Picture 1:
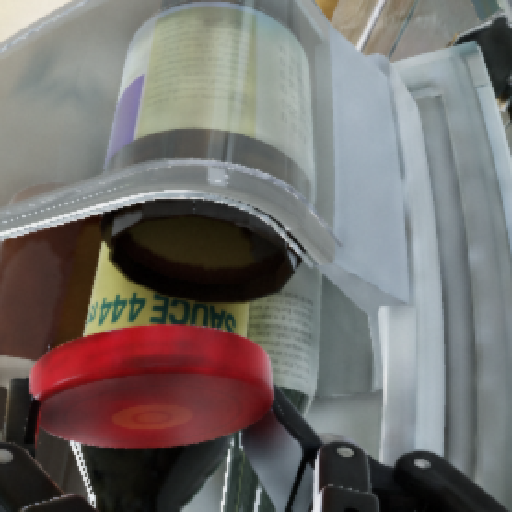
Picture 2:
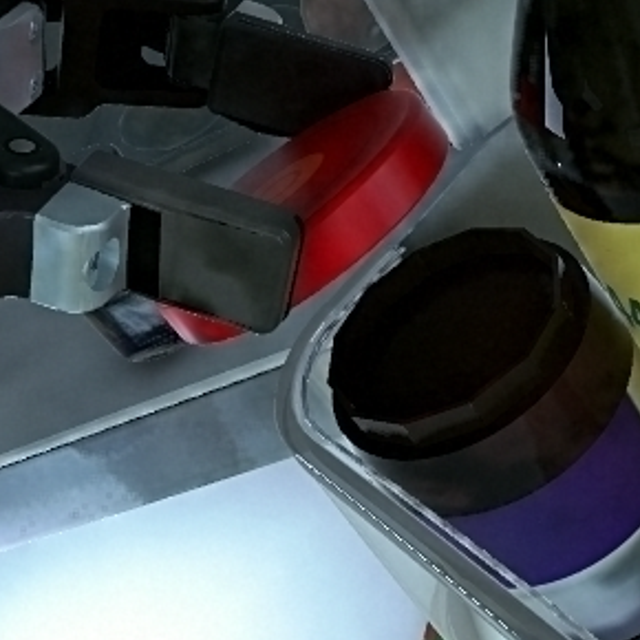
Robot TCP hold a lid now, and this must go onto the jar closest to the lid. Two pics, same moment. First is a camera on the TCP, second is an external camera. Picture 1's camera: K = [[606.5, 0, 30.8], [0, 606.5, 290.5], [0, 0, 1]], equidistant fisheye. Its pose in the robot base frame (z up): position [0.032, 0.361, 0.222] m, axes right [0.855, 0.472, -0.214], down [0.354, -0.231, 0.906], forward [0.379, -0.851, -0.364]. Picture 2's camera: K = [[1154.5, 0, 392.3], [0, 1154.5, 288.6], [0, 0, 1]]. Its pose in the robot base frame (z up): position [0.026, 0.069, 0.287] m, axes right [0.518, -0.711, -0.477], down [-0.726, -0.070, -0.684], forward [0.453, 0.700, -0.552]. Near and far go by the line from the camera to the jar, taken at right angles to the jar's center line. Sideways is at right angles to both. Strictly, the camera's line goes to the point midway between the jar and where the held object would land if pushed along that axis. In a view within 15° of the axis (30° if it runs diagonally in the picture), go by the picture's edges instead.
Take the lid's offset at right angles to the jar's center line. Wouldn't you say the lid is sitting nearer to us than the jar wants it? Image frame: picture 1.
Yes
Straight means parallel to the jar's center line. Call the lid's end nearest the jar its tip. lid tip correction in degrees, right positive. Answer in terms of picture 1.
12
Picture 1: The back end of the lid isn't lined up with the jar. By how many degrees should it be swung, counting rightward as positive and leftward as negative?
-12°
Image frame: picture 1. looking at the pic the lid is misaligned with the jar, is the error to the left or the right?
to the left
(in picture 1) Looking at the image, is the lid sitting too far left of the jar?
Yes
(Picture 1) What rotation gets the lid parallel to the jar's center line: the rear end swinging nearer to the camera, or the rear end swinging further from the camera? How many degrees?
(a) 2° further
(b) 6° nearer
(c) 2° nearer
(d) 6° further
d
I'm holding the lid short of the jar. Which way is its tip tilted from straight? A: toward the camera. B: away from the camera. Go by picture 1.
B
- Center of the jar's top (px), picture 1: (199, 266)
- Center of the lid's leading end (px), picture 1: (150, 378)
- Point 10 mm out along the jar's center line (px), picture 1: (196, 296)
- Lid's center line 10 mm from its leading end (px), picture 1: (152, 414)
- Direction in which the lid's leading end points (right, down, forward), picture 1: [0.03, -0.86, 0.50]
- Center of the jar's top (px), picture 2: (439, 318)
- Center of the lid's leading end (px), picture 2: (312, 232)
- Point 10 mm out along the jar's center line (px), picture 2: (418, 286)
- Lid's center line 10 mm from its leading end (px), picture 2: (281, 192)
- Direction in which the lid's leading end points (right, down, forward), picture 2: [0.57, 0.74, 0.35]
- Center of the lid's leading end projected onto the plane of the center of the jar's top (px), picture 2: (407, 362)
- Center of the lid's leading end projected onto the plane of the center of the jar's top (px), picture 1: (169, 249)
